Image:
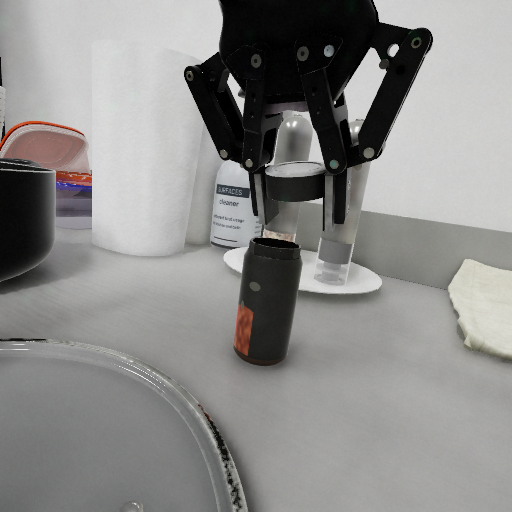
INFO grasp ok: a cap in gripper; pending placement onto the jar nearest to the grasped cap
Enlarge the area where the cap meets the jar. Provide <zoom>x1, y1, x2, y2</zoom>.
<zoom>190, 130, 340, 280</zoom>
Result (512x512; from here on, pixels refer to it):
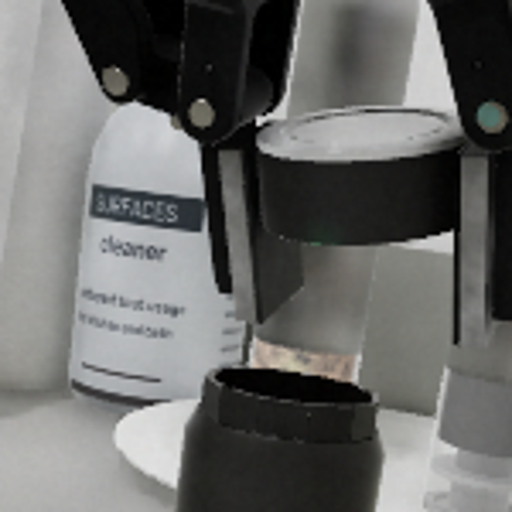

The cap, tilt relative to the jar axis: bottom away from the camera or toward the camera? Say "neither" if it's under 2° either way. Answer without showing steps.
Away

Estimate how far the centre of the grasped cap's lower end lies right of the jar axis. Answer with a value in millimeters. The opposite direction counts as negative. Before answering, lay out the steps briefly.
Bottom at [368, 214], jar at [292, 385]
Gap along the axis ≈ 35.0 mm
Pushed straight on, it lands at [341, 391]
Its miss has a component of 49.1 px right
Scale that way ≈ 5.0 px/mm
Offset = 49.1 / 5.0 = 9.8 mm
So: 9.8

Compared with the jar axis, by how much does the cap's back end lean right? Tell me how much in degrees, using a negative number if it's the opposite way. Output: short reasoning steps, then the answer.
Bottom at [368, 214]
10 mm back along its center line: [367, 162]
If it were straight, that would be at [377, 161]
The difference has a component of 9.5 px left
At about 5.29 px/mm, that's 9.5 / 5.29 = 1.8 mm
Its back end leans asin(1.8 / 10) = 10° that way, so its bottom points right
So: -10
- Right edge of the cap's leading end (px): [478, 209]
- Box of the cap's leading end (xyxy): [263, 188, 478, 246]
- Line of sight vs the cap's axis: 75°
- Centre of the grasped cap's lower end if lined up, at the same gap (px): [318, 208]
